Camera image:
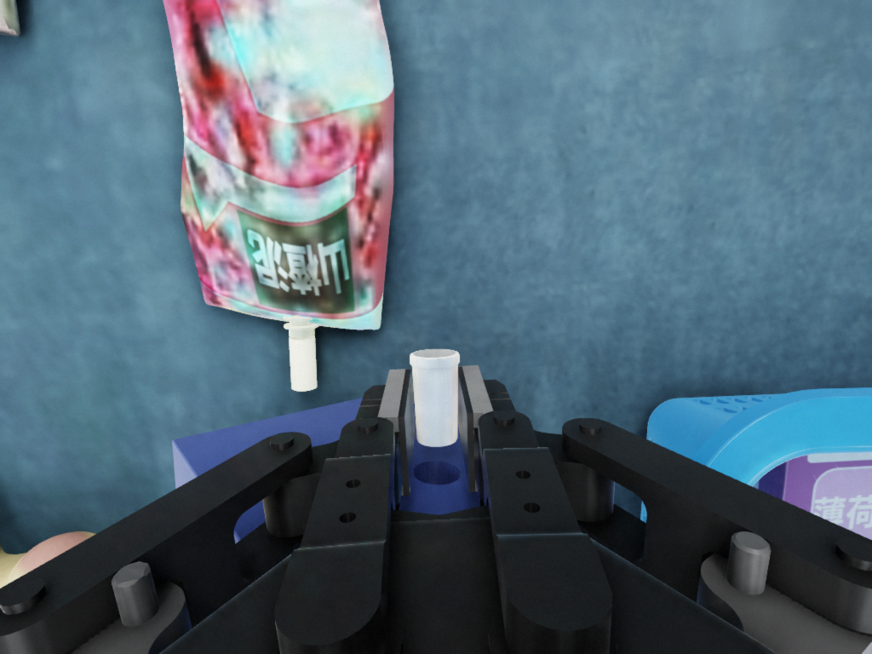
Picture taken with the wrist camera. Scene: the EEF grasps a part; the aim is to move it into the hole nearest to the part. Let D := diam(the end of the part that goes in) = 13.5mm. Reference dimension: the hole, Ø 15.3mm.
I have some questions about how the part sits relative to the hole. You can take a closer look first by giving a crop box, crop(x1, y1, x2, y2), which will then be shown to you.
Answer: crop(340, 340, 560, 560)
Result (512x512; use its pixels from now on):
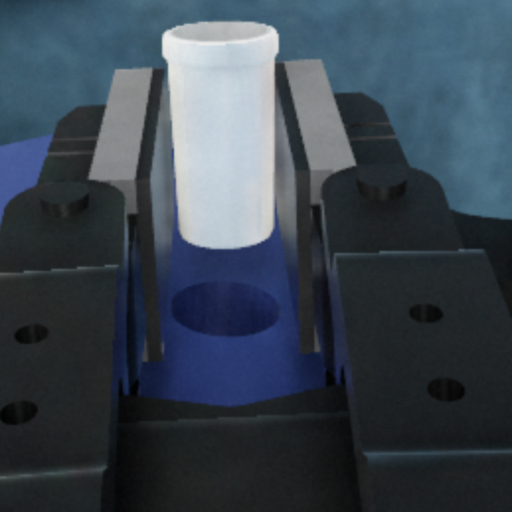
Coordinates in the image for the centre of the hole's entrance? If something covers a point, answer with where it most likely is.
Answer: (225, 307)
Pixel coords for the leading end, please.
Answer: (226, 232)
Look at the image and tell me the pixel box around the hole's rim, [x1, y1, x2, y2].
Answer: [169, 281, 280, 336]
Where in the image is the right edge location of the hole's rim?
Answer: (280, 310)
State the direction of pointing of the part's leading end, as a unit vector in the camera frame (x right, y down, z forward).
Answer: [0.03, 0.99, 0.15]
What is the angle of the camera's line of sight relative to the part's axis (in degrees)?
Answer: 69°
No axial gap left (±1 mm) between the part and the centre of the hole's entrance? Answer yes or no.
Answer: No
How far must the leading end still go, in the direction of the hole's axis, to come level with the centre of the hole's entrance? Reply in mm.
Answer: 12.0 mm
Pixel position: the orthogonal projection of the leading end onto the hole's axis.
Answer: (228, 227)
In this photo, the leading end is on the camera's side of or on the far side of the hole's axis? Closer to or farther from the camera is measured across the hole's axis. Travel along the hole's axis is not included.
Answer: Camera's side
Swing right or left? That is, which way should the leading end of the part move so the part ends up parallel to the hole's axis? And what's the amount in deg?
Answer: Left, 4°
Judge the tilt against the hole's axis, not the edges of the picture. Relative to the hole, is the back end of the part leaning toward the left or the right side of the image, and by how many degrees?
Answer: Toward the left side, 4 degrees
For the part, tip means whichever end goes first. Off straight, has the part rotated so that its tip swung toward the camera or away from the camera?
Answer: Toward the camera
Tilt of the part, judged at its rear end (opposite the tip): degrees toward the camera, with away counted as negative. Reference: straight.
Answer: -4°
